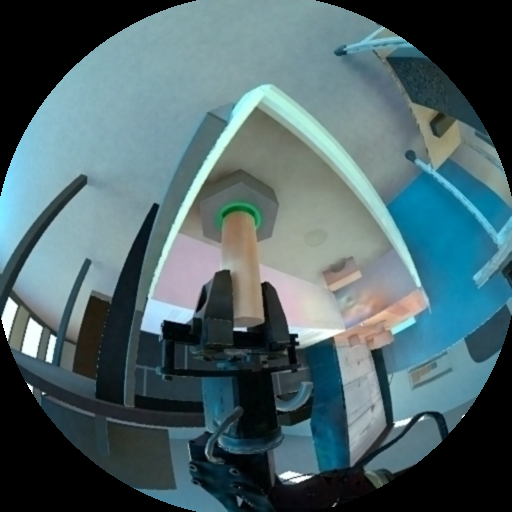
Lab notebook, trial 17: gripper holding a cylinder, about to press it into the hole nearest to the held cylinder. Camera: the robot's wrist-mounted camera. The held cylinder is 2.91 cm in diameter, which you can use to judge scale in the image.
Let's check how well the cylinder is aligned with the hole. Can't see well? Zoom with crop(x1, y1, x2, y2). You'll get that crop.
crop(150, 150, 330, 330)
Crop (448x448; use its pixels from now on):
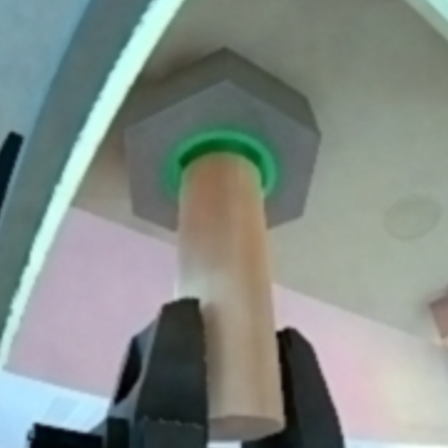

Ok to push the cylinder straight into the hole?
No. Swing the cylinder's rear end 6° closer to the camera, pivoting on its leading end. Then push it straight in.

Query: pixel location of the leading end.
[221, 182]

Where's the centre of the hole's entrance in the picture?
[220, 177]

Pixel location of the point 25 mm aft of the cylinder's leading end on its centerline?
[222, 235]

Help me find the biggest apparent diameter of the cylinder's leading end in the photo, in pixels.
80

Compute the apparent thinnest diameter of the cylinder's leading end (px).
57

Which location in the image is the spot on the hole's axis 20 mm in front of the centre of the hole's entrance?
[222, 213]

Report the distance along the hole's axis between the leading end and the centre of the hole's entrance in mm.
3.4 mm

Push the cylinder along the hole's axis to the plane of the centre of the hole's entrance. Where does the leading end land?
[220, 176]

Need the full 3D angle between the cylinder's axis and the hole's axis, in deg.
6
